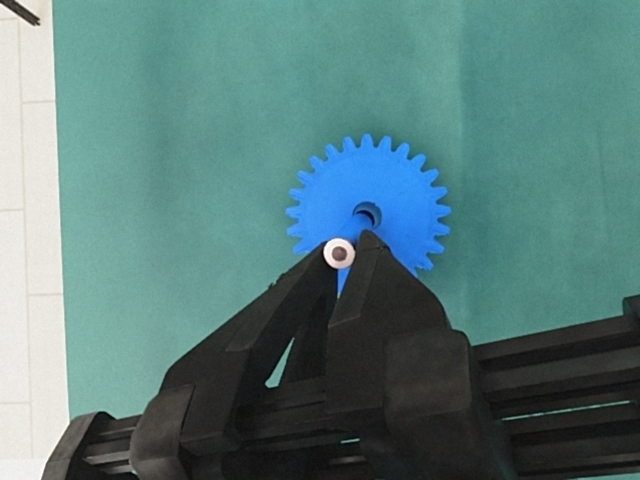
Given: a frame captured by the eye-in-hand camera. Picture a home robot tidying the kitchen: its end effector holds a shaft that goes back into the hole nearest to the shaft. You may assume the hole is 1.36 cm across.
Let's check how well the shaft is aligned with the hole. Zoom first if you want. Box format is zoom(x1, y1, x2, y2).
zoom(330, 190, 430, 290)
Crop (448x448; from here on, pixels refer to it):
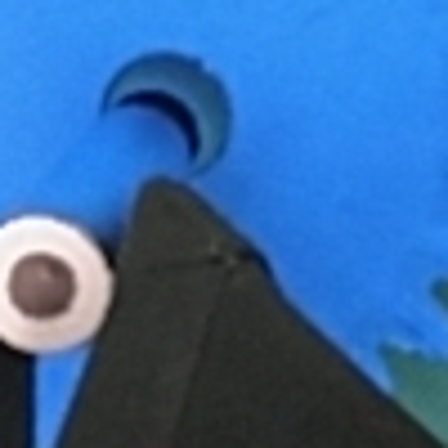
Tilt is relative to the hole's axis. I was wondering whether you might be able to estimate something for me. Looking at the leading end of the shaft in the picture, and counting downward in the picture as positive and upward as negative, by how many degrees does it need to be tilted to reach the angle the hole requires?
+14°
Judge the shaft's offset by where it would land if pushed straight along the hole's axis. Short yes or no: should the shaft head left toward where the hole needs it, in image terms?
No
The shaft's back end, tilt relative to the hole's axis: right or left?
left
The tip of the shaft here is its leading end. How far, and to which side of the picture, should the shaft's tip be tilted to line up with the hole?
10° to the left
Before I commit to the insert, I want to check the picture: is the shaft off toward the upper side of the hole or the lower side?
It's off toward the lower side in the picture.
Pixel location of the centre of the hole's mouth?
(166, 116)
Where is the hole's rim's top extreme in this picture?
(166, 54)
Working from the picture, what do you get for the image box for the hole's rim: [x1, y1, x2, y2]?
[104, 54, 228, 178]
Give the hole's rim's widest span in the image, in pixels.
125 px
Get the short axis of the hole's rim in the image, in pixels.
122 px
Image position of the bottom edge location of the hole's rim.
(167, 178)
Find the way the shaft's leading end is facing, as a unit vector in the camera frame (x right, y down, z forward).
[0.24, -0.24, 0.94]
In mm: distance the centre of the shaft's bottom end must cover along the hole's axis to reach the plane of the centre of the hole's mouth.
Hard to tell from nearly end-on: about 0 to 18 mm. A side view would settle it.
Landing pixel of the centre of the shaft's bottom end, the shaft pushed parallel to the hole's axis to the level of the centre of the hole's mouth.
(133, 161)
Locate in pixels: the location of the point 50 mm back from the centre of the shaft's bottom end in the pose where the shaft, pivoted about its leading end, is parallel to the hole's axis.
(156, 131)
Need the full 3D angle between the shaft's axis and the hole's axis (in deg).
18 degrees
